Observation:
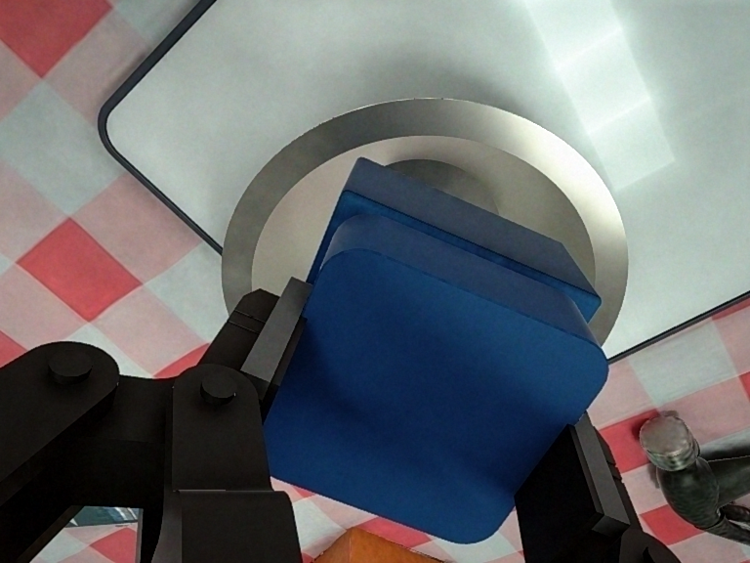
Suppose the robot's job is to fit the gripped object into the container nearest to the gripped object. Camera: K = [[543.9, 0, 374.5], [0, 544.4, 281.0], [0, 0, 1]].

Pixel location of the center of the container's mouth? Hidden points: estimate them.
[420, 300]

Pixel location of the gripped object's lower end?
[416, 293]

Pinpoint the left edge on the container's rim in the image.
[255, 307]

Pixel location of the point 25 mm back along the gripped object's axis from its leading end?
[417, 334]

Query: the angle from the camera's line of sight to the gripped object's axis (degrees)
26

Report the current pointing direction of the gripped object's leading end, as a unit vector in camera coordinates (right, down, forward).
[0.07, -0.41, 0.91]

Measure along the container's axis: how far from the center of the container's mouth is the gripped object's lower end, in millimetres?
16.1 mm

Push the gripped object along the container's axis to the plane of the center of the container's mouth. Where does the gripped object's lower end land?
[415, 264]

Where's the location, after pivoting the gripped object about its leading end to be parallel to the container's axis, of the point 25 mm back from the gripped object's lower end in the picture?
[419, 347]

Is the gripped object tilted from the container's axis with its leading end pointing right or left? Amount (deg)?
1 degree right

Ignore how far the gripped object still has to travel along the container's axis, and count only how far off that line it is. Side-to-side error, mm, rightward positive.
-0.9 mm

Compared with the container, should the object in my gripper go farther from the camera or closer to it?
It should go farther from the camera.

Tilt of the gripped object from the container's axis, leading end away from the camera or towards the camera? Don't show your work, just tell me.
Away

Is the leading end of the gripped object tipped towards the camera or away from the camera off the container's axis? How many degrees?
10 degrees away
